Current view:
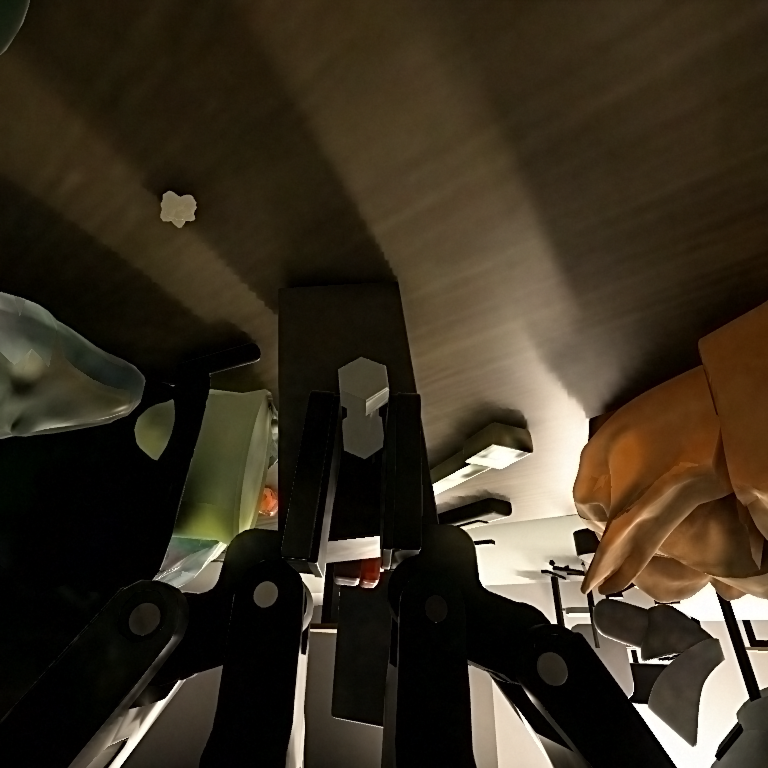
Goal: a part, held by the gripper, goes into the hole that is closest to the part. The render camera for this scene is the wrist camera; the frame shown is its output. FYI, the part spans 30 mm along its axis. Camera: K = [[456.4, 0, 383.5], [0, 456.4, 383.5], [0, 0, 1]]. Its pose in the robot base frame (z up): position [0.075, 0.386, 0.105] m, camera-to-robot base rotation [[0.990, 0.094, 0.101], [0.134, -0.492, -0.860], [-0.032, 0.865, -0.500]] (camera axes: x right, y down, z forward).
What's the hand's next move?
Swing the part's back end 2.4° toward the camera, pivoting on its leading end. Shift the part 3 mm left and 3 mm toward the camera. Then guide it straight in.
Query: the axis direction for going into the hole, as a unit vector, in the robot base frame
[0.10, -1.00, 0.00]
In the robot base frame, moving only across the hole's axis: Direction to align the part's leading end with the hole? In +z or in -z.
+z
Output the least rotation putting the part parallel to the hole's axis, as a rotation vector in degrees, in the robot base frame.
[2, 0, 0]
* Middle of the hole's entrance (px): (353, 452)
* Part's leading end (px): (362, 439)
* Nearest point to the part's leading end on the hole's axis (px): (353, 450)
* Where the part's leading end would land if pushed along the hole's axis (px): (362, 440)
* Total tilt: 2.5°
